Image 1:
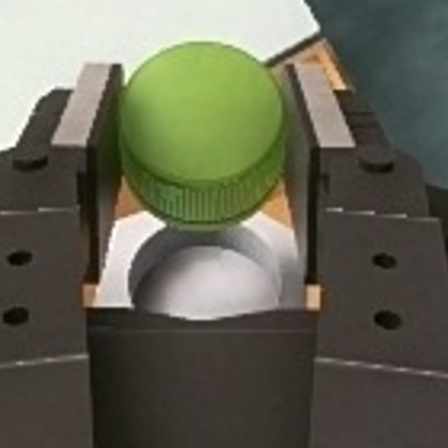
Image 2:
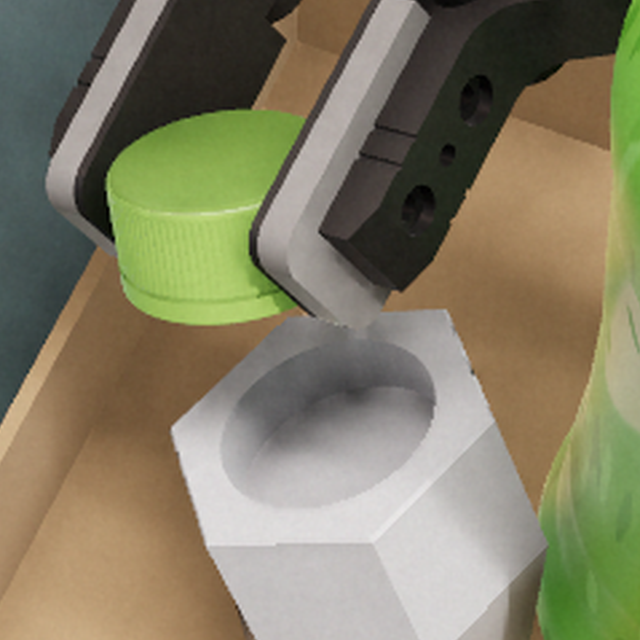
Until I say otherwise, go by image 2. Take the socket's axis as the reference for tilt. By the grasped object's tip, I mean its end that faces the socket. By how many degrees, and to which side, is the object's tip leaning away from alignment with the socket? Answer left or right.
14 degrees, left
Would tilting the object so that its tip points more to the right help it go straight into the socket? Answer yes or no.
yes
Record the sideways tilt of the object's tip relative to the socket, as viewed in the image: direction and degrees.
Left, 14°
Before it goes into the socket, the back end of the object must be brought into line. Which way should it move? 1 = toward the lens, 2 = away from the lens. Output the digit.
1
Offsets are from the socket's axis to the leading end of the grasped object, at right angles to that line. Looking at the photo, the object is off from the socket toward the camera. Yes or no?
Yes
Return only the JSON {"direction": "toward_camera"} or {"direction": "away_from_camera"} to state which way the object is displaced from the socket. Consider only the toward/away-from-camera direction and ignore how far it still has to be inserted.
{"direction": "toward_camera"}
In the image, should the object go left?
No
